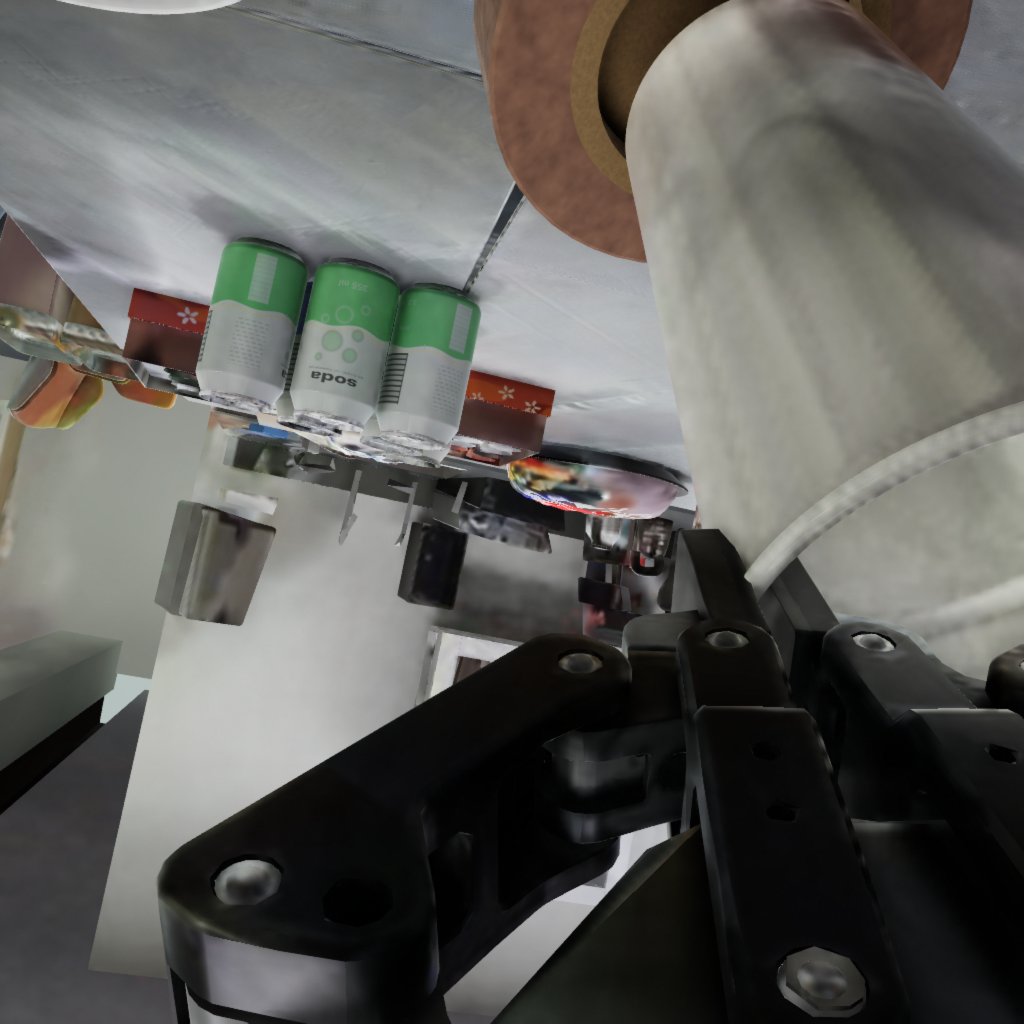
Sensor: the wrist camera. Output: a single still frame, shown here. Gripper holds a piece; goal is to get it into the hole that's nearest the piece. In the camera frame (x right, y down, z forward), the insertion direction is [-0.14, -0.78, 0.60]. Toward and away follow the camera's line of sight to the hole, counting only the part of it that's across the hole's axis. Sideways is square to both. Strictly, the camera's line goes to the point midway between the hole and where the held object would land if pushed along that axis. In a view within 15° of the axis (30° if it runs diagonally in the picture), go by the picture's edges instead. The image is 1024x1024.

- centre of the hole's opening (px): (729, 70)
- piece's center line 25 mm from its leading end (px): (783, 176)
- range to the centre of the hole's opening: 29.6 cm
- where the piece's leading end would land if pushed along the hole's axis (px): (729, 71)
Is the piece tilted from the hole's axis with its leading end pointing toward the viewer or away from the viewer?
away
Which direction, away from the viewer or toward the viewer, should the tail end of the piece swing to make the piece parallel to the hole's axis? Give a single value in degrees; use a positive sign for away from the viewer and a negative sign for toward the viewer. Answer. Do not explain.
3
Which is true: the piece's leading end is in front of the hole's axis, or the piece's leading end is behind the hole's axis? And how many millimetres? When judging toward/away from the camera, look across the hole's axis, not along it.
0 mm
